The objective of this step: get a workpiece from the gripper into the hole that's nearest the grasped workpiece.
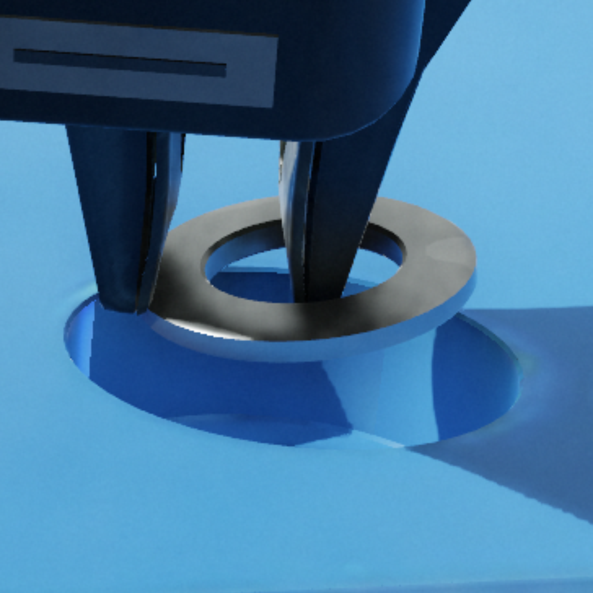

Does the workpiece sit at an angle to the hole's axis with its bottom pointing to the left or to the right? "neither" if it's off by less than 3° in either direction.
Right
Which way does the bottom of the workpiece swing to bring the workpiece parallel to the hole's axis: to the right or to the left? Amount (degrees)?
Left, 10°
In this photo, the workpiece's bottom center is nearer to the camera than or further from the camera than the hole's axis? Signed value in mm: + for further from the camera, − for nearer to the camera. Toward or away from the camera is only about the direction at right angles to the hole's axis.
-0.4
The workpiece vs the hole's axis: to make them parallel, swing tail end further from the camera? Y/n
Yes
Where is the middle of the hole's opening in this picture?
[293, 353]
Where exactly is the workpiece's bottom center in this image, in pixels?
[305, 288]
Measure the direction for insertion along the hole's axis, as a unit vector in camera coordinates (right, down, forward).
[-0.10, 0.92, 0.37]
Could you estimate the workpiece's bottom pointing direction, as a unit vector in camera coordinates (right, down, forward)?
[0.08, 0.90, 0.42]
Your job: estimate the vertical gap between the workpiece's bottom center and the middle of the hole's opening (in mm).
6.5 mm
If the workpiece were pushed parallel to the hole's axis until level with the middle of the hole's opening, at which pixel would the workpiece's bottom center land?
[297, 356]
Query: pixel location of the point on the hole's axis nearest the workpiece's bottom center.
[301, 285]
